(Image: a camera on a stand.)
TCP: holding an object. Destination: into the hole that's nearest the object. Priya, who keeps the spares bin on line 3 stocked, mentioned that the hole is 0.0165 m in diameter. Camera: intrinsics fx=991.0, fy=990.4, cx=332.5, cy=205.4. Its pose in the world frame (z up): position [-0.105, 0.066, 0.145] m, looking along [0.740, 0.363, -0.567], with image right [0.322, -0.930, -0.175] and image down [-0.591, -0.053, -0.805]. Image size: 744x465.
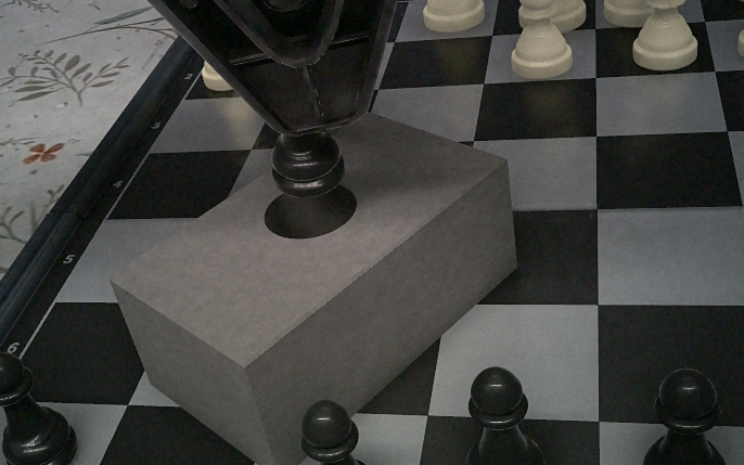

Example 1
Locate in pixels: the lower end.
(309, 175)

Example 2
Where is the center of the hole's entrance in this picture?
(310, 209)

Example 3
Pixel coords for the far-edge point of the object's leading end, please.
(304, 154)

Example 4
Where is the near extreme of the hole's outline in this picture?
(316, 237)

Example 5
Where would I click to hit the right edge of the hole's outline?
(356, 199)

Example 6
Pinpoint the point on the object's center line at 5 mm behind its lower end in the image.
(305, 152)

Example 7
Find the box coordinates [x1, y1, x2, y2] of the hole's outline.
[264, 182, 356, 239]

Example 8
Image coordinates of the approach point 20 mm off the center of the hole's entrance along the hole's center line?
(287, 111)

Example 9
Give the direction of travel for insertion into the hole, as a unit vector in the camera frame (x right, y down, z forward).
[0.18, 0.81, 0.57]

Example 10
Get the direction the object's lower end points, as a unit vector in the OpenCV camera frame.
[0.13, 0.75, 0.65]

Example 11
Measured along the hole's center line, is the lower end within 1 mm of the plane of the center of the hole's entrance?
No

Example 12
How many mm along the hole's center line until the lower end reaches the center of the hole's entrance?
7.7 mm

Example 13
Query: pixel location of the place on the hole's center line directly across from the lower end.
(301, 173)

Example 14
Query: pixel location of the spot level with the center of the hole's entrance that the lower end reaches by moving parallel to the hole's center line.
(318, 212)

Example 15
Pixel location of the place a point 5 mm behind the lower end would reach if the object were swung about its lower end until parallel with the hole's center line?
(304, 150)

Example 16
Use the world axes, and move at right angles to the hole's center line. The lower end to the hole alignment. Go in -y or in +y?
+y

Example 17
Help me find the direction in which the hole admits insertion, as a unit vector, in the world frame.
[0.00, 0.00, -1.00]

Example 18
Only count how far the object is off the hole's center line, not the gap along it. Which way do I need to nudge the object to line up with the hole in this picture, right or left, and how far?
Left, 1.3 mm

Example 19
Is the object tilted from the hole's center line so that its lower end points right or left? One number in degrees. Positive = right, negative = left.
-2

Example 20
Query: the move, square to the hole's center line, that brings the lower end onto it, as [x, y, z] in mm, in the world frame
[0.5, 1.7, 0.0]

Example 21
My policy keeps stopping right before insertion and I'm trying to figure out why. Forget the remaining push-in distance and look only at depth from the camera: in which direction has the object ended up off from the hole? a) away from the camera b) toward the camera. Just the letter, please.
b

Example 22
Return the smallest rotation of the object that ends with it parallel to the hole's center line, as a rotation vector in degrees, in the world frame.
[-4, 5, 0]

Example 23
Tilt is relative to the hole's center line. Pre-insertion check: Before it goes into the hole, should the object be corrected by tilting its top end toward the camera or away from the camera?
Its top end should be tilted 6° away from the camera.

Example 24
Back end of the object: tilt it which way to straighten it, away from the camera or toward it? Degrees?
Away from the camera, 6°

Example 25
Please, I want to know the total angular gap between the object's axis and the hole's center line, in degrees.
6°

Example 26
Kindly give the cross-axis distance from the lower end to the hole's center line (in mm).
1.7 mm
